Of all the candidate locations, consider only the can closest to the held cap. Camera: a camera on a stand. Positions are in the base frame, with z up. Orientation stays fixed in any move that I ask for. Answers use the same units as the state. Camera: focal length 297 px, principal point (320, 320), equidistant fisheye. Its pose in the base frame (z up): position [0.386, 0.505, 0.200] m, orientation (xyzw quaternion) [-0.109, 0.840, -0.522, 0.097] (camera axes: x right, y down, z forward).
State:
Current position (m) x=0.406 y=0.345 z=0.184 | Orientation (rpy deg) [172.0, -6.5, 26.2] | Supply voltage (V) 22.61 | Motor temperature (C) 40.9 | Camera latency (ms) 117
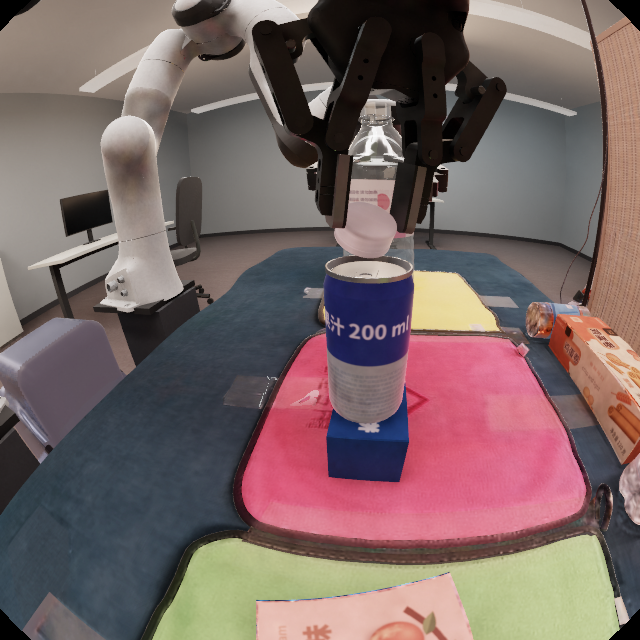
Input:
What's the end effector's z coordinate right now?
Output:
0.184
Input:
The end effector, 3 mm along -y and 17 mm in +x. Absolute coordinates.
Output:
x=0.423 y=0.342 z=0.184
